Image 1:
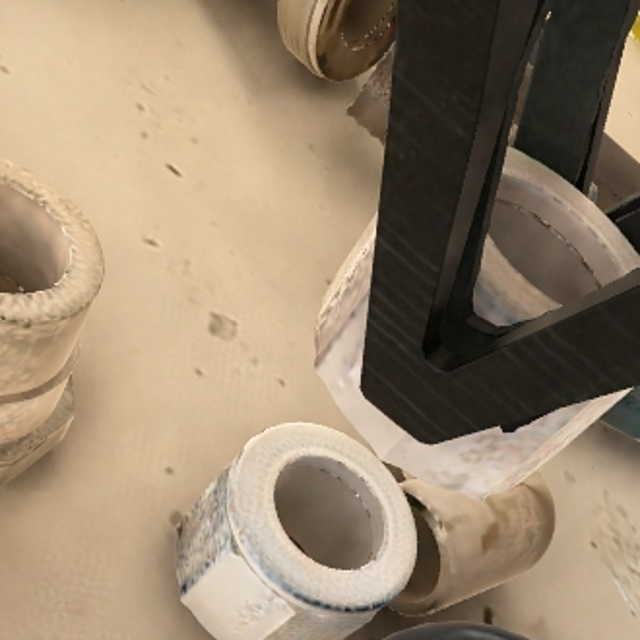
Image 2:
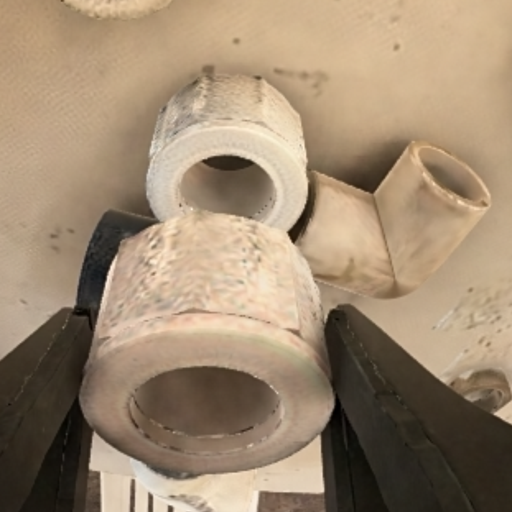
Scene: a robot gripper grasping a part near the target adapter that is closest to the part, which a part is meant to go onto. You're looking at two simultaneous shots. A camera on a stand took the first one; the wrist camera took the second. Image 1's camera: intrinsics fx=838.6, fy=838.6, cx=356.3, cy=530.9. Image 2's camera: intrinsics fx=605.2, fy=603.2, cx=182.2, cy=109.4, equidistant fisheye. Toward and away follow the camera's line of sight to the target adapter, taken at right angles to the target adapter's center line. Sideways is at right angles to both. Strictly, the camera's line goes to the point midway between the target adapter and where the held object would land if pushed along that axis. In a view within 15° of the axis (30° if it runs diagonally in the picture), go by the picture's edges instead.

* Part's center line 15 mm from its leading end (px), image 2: (208, 356)
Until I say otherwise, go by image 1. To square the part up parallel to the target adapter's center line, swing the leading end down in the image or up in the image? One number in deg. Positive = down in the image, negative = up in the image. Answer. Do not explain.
-4
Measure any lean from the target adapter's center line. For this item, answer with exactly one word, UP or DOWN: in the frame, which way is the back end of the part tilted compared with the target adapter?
UP
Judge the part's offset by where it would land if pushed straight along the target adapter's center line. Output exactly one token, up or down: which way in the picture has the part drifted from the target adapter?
up
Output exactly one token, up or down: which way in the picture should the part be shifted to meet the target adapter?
down
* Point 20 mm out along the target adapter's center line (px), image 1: (394, 453)
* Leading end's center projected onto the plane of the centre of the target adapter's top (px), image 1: (310, 502)
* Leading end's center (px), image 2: (210, 295)
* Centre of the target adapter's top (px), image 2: (226, 195)
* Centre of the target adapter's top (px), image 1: (331, 511)
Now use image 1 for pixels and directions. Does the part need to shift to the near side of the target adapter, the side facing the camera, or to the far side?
far
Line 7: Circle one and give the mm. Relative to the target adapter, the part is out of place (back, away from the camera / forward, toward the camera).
Forward, toward the camera, 2 mm
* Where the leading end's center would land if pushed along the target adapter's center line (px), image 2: (217, 181)
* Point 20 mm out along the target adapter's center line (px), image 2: (223, 253)
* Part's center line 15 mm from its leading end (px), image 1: (494, 313)
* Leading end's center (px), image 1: (430, 385)
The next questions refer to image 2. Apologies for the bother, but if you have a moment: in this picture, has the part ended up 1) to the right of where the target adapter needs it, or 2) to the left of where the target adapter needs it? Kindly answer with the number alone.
2
